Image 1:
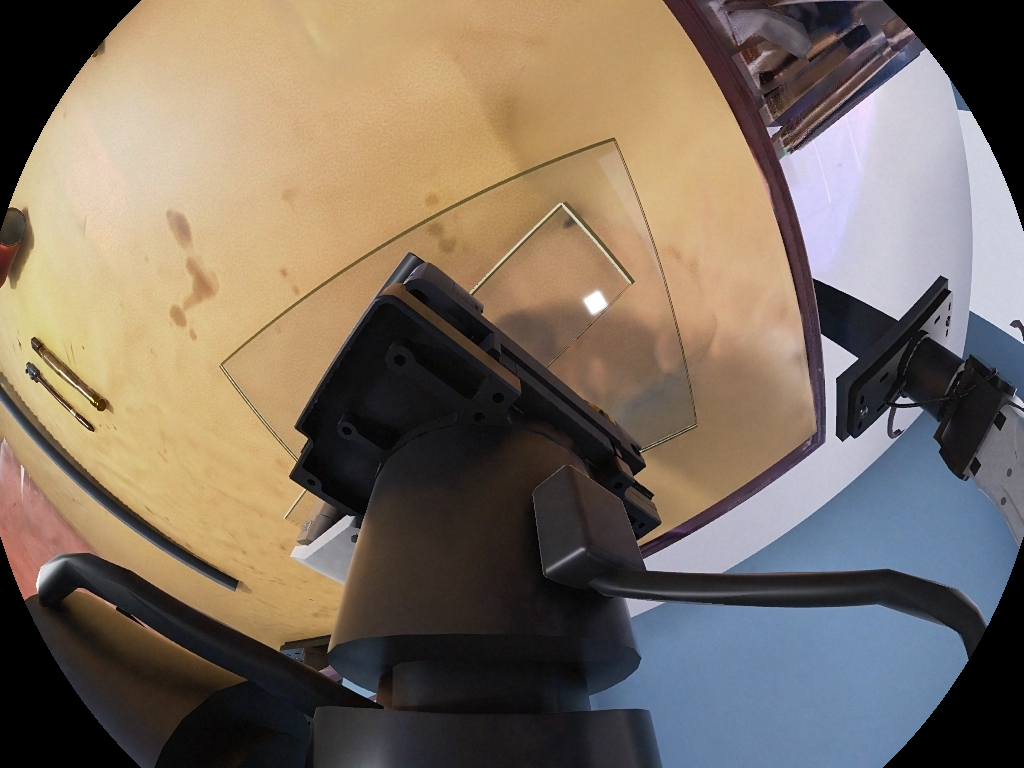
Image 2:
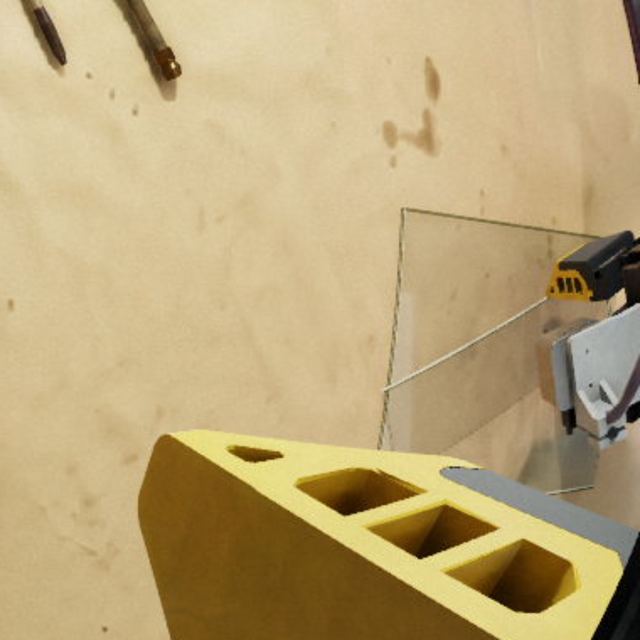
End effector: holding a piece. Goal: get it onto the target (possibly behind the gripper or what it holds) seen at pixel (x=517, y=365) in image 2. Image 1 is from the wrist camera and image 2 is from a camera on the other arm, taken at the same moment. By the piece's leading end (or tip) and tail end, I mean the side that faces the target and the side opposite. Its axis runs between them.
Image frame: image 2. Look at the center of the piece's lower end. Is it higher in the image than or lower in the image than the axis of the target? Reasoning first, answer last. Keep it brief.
Leading end at (516, 360), target at (517, 365)
Gap along the axis ≈ 17.4 mm
Pushed straight on, it lands at (498, 359)
Its miss has a component of 4.8 px up in the image
Scale that way ≈ 1.54 px/mm
Offset = 4.8 / 1.54 = 3.1 mm
Final answer: Higher

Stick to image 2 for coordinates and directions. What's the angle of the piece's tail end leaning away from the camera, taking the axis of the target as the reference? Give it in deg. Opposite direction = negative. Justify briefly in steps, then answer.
Leading end at (516, 360)
10 mm back along its center line: (527, 360)
If it were straight, that would be at (527, 361)
The difference has a component of 0.3 px farther from the camera
At about 0.88 px/mm, that's 0.3 / 0.88 = 0.3 mm
Its tail end leans asin(0.3 / 10) = 2° that way, so its leading end points closer to the camera
Final answer: 2

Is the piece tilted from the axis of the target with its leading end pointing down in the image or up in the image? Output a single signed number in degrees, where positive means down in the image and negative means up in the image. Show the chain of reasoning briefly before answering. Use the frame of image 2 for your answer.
Leading end at (516, 360)
10 mm back along its center line: (527, 360)
If it were straight, that would be at (527, 361)
The difference has a component of 0.9 px up in the image
At about 1.61 px/mm, that's 0.9 / 1.61 = 0.6 mm
Its tail end leans asin(0.6 / 10) = 3° that way, so its leading end points down in the image
Final answer: 3

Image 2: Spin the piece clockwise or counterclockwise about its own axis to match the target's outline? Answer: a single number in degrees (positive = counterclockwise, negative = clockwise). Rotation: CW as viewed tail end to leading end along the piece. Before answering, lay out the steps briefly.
Across its leading end, its midline runs from (510, 318) to (521, 401)
Matched to the target, that would run from (518, 316) to (512, 404)
So it's rolled about 20° counterclockwise
Final answer: -20

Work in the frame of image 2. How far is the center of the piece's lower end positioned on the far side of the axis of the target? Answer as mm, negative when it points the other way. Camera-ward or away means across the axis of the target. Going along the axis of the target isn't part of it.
-22.8

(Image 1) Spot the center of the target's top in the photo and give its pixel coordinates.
(461, 398)

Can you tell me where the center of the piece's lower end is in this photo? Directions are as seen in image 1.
(419, 427)

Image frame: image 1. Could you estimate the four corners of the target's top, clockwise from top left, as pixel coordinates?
(218, 364), (614, 136), (698, 426), (383, 546)

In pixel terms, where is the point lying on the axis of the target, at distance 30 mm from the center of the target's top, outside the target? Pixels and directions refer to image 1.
(458, 431)

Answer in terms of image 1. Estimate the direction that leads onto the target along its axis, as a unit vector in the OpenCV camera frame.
[-0.07, -0.49, 0.87]

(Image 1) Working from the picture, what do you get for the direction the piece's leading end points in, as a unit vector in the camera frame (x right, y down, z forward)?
[-0.09, -0.44, 0.90]

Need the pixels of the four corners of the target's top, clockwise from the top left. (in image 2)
(401, 206), (617, 238), (593, 488), (365, 518)

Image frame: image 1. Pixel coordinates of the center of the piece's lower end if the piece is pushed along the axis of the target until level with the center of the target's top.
(423, 409)

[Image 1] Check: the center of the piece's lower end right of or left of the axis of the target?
Left
